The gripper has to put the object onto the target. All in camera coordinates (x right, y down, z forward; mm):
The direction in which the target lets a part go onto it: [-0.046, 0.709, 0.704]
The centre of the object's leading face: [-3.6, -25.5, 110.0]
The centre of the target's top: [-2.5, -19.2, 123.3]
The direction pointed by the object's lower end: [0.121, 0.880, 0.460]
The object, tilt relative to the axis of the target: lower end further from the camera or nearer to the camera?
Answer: Nearer
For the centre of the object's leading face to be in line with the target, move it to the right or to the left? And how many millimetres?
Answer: 2 mm right
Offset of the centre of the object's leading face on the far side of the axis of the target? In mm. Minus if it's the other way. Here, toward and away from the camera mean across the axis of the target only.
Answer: -5
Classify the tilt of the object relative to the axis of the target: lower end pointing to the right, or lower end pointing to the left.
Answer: Right
